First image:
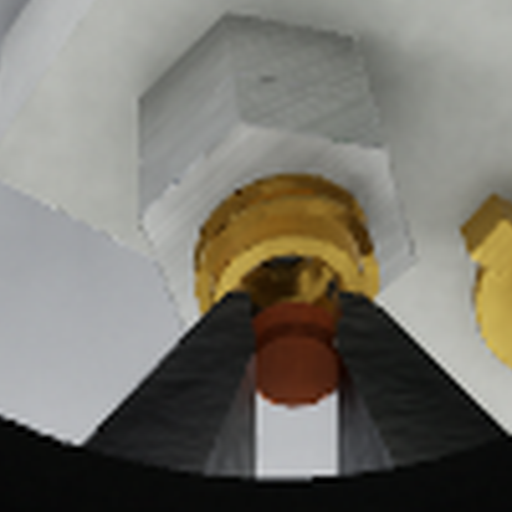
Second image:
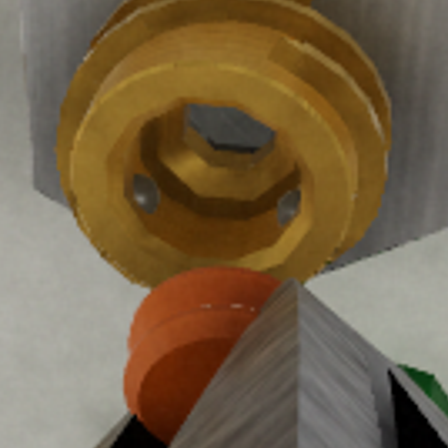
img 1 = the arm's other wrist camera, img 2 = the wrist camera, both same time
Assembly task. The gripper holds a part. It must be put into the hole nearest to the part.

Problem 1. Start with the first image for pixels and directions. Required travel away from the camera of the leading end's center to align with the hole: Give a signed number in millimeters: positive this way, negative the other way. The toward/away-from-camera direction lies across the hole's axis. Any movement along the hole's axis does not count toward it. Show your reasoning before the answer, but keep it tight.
The first image: leading end at (294,338), hole at (290,300)
The second image: leading end at (224,330), hole at (208,191)
Let g be the gap along the axis, d the offset away from the first image's camera, and s the offset to the right in the first image
s ≈ -0.2 mm
In the first image it looks 4.6 mm out along the axis: 0.62 g + 0.79 d = 4.6
In the second image it looks 8.0 mm out along the axis: 0.55 g - 0.32 d + 0.77 s = 8.0
Solving: g = 12.5 mm, d = -4.0 mm
So: 4.0
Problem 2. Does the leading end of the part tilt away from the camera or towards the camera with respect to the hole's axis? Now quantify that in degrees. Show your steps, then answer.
If it were straight, the part would be seen about 40° from end-on
It's seen about 33° from end-on
Its tail end leans 40 - 33 = 7° towards the camera, so its leading end points away from the camera
So: away, 7°
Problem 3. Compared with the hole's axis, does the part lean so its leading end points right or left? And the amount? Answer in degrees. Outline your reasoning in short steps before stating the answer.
Leading end at (294,338)
10 mm back along its center line: (295,387)
If it were straight, that would be at (303,394)
The difference has a component of 6.5 px left
At about 8.87 px/mm, that's 6.5 / 8.87 = 0.7 mm
Its tail end leans asin(0.7 / 10) = 4° that way, so its leading end points right
So: right, 4°
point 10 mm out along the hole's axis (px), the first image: (298,350)
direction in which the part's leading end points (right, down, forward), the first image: [-0.02, -0.50, 0.87]
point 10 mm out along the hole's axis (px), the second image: (181,273)
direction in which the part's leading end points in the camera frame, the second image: [0.05, -0.56, 0.82]
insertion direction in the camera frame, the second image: [0.19, -0.54, 0.82]
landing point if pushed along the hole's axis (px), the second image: (253,223)
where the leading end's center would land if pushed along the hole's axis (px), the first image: (285,276)
